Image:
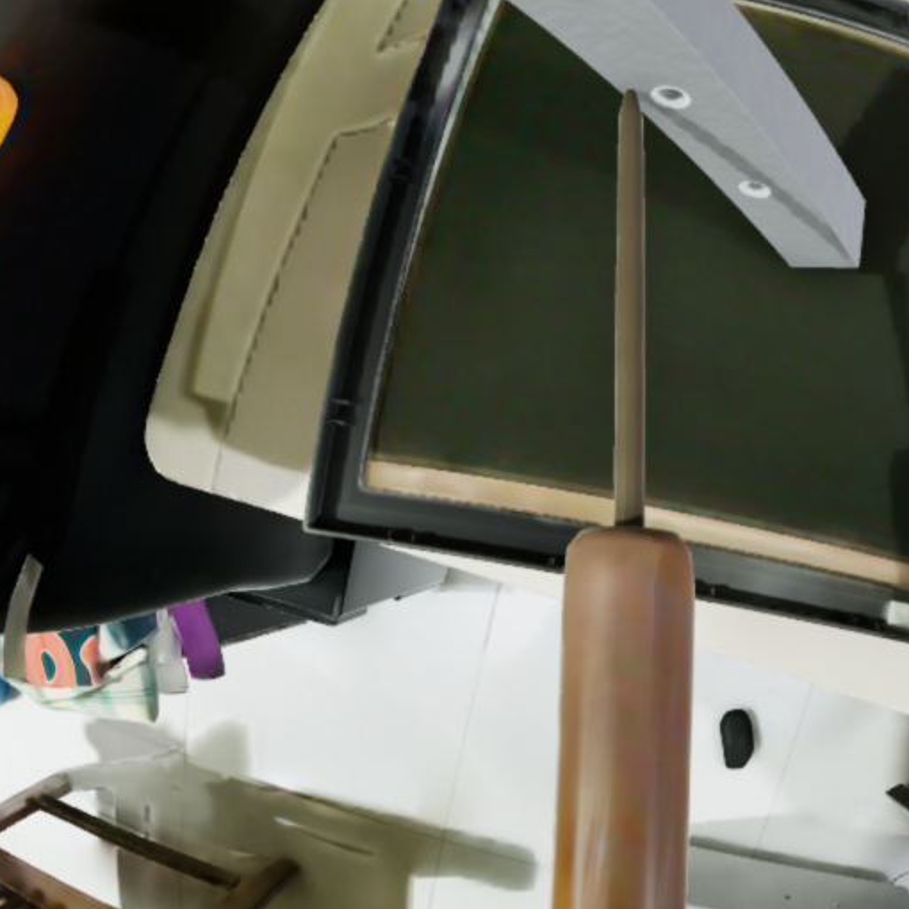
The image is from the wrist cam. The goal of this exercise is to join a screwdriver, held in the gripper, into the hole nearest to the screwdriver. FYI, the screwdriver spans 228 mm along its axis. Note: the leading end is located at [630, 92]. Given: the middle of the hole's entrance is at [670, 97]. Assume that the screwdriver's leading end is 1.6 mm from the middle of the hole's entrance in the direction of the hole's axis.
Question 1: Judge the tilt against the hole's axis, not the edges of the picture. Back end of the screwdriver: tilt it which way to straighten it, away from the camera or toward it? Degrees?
Away from the camera, 10°
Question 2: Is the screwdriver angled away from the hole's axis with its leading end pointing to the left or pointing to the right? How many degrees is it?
left, 9°
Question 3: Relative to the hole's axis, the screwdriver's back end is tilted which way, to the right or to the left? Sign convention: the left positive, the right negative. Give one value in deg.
-9
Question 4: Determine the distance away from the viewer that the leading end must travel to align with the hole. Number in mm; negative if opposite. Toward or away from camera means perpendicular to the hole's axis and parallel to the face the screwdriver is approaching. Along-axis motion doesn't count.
1.1
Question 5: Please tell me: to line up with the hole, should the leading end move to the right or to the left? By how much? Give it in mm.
right, 9.3 mm
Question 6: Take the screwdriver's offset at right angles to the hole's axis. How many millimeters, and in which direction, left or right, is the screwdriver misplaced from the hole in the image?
9.3 mm, left
